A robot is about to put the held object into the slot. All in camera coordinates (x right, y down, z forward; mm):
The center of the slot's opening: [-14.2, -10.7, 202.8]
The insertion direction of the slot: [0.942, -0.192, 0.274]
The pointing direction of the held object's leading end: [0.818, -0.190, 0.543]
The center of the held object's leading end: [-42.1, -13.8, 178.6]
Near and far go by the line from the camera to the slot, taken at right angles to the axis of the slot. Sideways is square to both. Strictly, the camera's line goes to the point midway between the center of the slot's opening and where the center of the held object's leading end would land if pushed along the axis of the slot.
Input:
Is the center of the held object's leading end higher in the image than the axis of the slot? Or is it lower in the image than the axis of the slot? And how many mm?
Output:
higher, 10.0 mm
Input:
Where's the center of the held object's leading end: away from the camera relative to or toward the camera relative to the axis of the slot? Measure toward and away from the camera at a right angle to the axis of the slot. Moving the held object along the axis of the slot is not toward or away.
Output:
toward
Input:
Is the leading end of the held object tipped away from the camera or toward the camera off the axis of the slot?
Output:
away
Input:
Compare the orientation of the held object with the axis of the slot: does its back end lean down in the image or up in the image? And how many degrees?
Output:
0 degrees
